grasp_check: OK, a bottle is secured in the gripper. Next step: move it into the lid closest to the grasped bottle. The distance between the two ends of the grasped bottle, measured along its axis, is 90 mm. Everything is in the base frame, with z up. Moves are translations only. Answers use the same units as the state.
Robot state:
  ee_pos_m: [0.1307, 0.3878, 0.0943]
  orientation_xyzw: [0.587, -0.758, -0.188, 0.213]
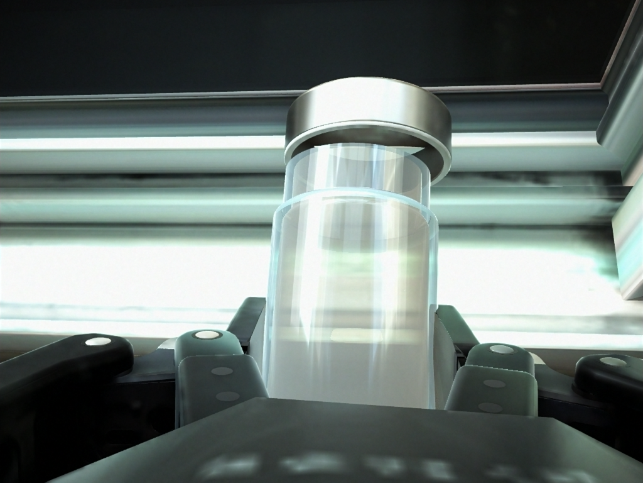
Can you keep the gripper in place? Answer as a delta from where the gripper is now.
[0.0000, 0.0000, 0.0000]
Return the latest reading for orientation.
[0.587, -0.758, -0.188, 0.213]
